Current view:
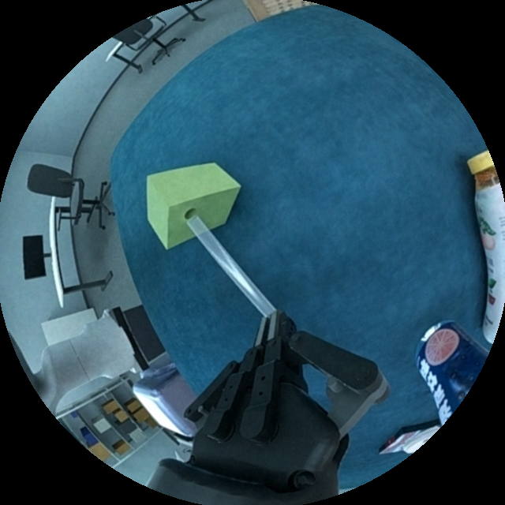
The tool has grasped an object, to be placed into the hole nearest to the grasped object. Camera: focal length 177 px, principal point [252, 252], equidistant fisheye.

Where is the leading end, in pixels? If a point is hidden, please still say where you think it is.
[192, 219]
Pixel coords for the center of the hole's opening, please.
[190, 213]
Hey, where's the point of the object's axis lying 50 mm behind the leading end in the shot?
[229, 265]
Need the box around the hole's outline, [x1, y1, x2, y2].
[184, 208, 196, 219]
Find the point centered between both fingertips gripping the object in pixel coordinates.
[277, 324]
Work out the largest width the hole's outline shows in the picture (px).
14 px
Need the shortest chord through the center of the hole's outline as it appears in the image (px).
8 px
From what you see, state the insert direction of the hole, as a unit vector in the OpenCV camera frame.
[-0.66, -0.72, 0.20]
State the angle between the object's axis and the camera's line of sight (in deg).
71°
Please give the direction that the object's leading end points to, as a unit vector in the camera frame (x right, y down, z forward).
[-0.64, -0.77, -0.03]
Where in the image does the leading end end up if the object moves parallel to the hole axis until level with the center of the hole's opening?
[190, 216]
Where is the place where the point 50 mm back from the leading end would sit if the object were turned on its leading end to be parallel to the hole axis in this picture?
[229, 263]
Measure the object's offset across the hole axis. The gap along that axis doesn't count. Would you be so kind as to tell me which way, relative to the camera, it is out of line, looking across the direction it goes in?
Away from the camera
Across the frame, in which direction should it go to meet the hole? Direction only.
right
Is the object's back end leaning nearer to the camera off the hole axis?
No
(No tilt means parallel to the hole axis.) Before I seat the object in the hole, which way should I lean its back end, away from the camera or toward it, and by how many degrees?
Toward the camera, by 14 degrees.
